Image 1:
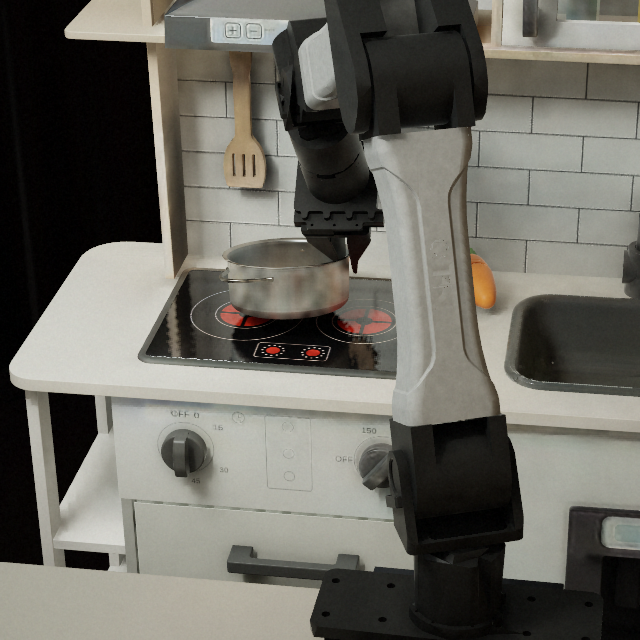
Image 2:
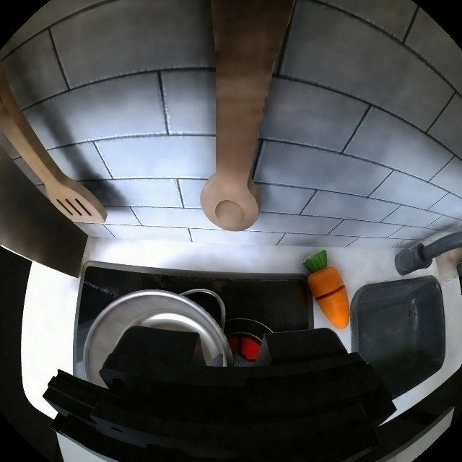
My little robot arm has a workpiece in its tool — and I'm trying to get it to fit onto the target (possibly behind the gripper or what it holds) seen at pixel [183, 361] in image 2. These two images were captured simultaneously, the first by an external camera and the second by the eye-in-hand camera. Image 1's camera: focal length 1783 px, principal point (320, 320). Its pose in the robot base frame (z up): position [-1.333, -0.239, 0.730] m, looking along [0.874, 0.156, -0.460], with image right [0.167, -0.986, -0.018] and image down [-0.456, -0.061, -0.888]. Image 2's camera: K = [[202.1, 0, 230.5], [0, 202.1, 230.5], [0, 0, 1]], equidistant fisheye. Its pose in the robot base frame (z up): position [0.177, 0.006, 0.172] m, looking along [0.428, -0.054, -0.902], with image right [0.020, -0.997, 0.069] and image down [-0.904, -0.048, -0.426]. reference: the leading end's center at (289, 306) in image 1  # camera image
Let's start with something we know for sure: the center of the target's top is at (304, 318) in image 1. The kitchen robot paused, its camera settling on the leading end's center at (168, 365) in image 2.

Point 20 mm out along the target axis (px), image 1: (304, 299)
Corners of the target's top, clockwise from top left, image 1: (189, 269), (454, 284), (433, 374), (143, 355)
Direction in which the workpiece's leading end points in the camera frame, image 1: [0.03, 0.96, 0.27]
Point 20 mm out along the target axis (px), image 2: (180, 365)
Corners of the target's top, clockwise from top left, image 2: (86, 265), (306, 278), (304, 427), (78, 405)
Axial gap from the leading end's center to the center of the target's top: 13.5 mm
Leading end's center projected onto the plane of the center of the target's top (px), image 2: (170, 362)
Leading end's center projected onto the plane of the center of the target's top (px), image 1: (290, 319)

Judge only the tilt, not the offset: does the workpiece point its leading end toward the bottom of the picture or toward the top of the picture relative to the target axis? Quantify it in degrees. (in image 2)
12 degrees down

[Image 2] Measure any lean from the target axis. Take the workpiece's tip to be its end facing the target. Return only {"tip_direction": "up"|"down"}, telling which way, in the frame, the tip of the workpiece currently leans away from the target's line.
{"tip_direction": "down"}

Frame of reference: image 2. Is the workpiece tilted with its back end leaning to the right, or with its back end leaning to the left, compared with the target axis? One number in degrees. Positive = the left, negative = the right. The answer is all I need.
3

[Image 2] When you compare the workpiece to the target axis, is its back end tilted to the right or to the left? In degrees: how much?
3 degrees left

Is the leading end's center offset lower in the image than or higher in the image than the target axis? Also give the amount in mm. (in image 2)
2.9 mm lower

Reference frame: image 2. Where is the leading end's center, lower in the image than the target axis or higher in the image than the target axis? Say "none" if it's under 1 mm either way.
Lower

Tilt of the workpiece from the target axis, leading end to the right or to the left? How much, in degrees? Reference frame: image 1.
1 degree right

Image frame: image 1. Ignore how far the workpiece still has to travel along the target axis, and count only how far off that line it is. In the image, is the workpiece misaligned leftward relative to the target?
Yes

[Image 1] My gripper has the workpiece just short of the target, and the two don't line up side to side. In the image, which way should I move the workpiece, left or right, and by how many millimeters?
Right, 13.6 mm

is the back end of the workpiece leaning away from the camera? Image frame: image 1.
yes

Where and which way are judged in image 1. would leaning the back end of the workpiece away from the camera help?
no
